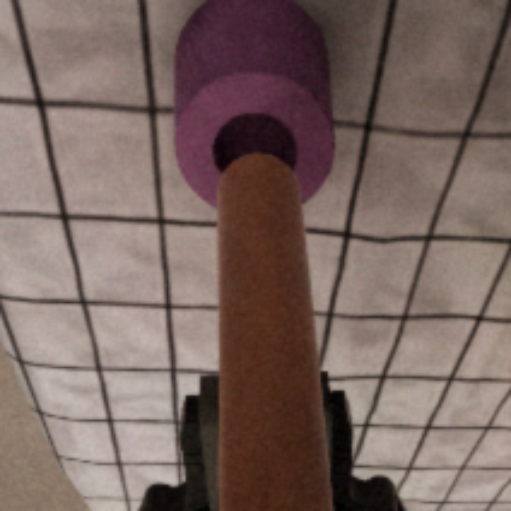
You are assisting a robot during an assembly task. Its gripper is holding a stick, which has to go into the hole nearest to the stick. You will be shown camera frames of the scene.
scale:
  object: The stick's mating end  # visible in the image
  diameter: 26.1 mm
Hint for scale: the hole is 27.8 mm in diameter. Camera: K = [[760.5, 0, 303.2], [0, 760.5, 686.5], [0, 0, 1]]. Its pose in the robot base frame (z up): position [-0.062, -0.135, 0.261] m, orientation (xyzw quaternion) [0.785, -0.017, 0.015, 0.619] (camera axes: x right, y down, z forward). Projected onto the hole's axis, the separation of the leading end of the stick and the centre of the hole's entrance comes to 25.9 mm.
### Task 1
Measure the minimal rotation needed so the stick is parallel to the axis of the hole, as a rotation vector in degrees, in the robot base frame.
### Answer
[15, -1, 0]
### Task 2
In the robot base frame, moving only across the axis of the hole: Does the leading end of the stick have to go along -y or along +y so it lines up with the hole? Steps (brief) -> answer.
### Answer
Move right ≈ -0.7 mm, along [1.00, -0.03, 0.00]
Move to the far side ≈ 8.6 mm, along [-0.03, -1.00, 0.00]
y: -0.7 × -0.03 + 8.6 × -1.0 = -8.6 mm
So: -y
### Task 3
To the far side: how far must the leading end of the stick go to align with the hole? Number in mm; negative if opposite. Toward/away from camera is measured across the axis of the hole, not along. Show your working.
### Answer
Leading end at (259, 196), hole at (255, 153)
Gap along the axis ≈ 25.9 mm
Pushed straight in, it lands at (256, 128)
Its miss has a component of 24.9 px to the near side
Scale that way ≈ 2.89 px/mm
Offset = 24.9 / 2.89 = 8.6 mm
So: 8.6
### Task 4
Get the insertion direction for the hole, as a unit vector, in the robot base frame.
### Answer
[0.00, 0.00, -1.00]
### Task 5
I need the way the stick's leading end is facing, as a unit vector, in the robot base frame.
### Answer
[-0.01, -0.26, -0.97]
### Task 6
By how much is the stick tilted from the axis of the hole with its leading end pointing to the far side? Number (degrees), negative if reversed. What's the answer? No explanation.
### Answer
15
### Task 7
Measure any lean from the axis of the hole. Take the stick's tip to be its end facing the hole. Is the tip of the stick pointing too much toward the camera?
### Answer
No
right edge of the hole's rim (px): (297, 153)
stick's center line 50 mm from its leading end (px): (263, 299)
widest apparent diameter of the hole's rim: 85 px
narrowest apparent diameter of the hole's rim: 77 px
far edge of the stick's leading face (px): (260, 237)
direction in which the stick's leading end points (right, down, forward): [-0.05, -0.88, 0.48]
